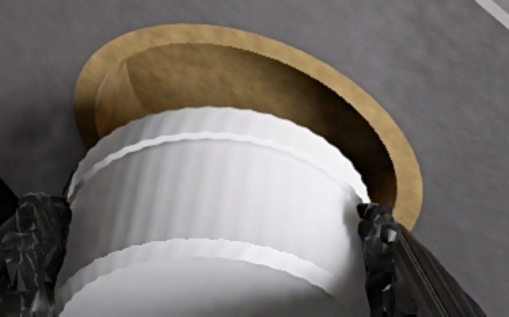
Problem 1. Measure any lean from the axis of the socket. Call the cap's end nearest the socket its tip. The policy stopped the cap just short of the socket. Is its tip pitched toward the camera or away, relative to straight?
Its tip is pitched away from the camera.
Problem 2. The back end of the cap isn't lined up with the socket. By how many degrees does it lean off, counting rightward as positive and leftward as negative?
+14°
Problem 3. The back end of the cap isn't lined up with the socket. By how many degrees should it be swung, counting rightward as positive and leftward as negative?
-14°
